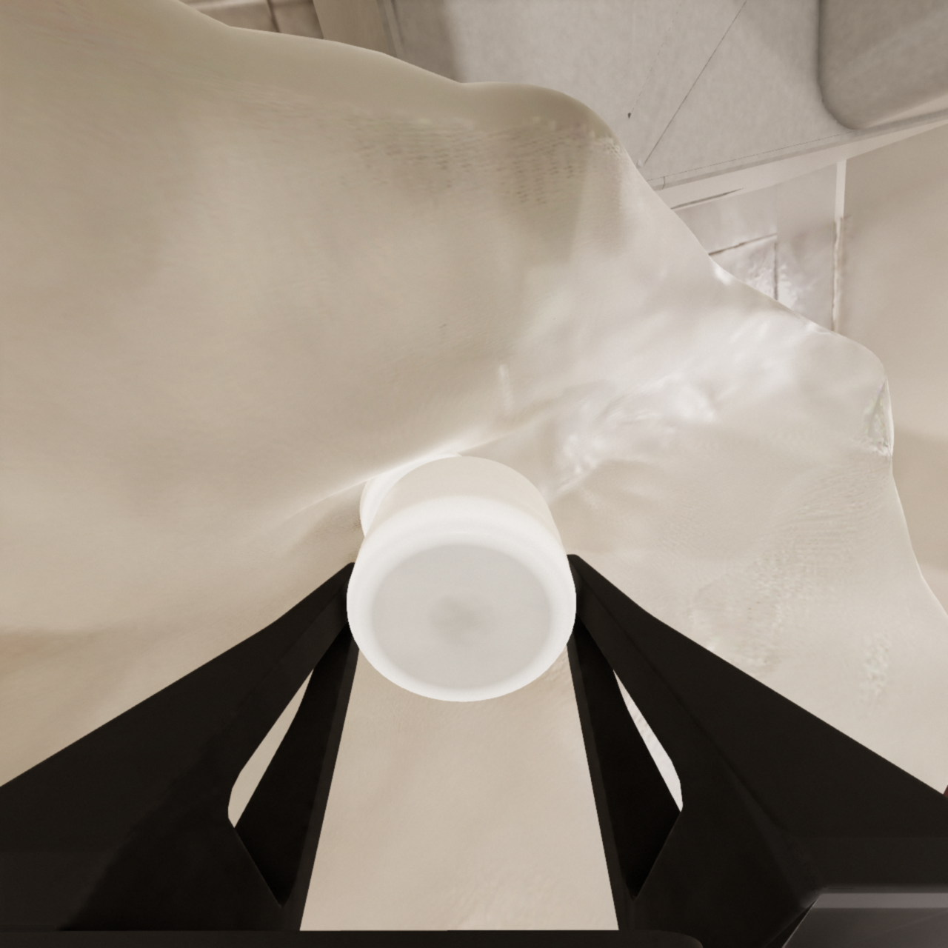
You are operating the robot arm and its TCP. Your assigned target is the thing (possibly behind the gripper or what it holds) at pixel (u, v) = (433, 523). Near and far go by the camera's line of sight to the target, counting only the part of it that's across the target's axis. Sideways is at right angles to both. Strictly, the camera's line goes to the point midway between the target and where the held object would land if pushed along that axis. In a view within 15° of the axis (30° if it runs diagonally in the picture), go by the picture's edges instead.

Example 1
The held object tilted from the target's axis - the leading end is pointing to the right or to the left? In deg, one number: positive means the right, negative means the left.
17

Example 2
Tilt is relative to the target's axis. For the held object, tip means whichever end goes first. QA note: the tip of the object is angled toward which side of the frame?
Right

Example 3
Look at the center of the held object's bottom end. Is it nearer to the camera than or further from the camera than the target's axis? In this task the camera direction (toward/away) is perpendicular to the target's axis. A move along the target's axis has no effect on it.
nearer

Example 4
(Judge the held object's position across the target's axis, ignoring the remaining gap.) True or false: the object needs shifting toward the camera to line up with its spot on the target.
False
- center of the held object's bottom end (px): (464, 541)
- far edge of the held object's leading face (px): (500, 608)
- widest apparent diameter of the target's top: 130 px
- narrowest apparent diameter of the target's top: 115 px
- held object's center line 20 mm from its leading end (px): (462, 582)
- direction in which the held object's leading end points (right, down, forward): [0.00, -0.37, 0.93]
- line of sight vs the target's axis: 26°
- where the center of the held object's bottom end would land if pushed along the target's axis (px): (435, 497)
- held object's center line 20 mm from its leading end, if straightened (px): (485, 575)
